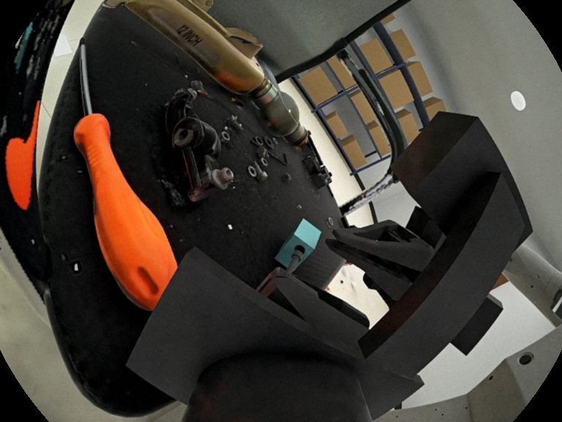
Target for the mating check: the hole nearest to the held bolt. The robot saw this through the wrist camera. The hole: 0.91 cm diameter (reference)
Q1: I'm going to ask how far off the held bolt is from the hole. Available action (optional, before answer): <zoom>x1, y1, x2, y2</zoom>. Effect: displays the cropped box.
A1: <zoom>250, 200, 350, 300</zoom>
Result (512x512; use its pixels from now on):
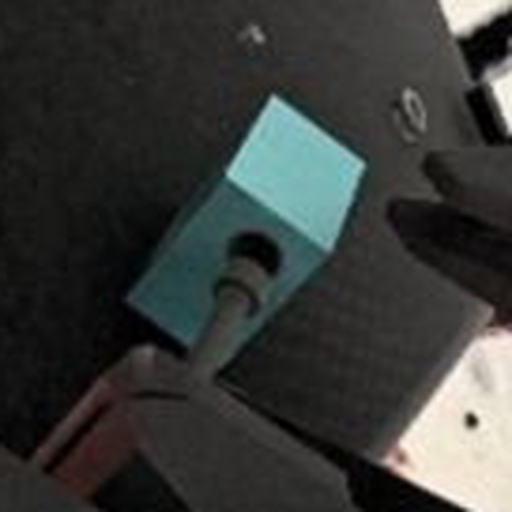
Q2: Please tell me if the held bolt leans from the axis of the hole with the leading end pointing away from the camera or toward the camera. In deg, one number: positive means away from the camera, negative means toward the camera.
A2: -12
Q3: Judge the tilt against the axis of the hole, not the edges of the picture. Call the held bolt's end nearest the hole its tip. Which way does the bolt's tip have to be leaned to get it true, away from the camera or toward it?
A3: Away
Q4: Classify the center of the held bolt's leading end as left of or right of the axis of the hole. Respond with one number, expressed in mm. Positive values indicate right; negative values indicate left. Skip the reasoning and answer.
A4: 0.4
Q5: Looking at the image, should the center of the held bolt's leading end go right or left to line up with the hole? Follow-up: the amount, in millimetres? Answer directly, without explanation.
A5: Left, 0.4 mm
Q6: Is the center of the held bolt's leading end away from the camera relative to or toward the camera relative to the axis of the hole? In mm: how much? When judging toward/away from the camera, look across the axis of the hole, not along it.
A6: Toward, 2.0 mm
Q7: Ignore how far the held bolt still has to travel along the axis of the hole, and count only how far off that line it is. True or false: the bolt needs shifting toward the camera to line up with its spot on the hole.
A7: False
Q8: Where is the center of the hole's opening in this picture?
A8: [254, 256]
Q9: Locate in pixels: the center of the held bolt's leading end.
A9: [247, 275]
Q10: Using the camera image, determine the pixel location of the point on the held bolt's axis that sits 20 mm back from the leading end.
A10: [197, 367]
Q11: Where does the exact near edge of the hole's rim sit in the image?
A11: [264, 235]
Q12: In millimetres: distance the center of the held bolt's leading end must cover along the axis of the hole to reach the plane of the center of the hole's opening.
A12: 8.1 mm
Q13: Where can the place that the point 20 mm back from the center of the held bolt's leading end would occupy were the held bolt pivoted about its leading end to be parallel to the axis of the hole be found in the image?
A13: [209, 351]
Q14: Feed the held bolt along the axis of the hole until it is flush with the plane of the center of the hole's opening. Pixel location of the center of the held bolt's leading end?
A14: [260, 248]
